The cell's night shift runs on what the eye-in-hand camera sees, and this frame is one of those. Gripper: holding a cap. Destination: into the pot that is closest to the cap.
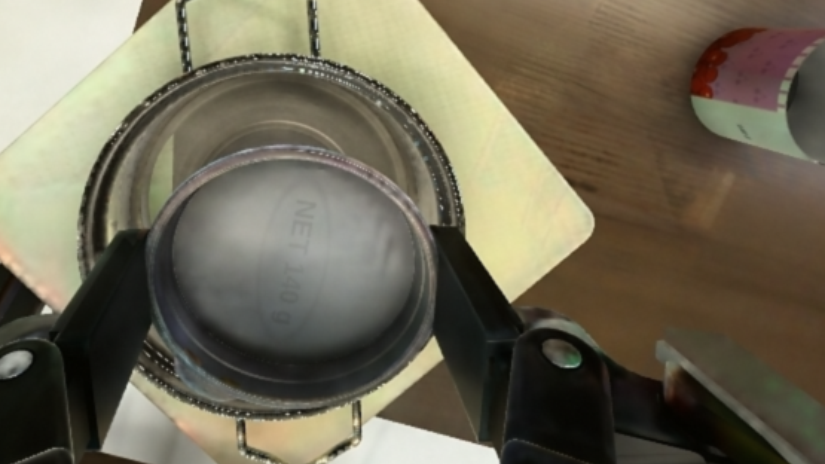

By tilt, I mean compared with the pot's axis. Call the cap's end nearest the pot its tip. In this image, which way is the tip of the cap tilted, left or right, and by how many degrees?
Right, 5.3 degrees
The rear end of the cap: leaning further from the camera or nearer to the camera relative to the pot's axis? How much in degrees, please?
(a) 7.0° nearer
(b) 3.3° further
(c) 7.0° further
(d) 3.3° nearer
c
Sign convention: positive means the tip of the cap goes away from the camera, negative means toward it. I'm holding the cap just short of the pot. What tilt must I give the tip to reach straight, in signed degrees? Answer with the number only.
7.0
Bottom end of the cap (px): (292, 264)
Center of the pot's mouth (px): (275, 246)
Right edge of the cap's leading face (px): (417, 266)
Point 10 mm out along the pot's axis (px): (274, 265)
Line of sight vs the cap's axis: 35.0°
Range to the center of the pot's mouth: 13.5 cm
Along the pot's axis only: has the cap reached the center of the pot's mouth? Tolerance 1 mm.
No
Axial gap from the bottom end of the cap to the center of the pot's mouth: 0.0100 m
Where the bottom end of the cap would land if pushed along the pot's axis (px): (291, 244)
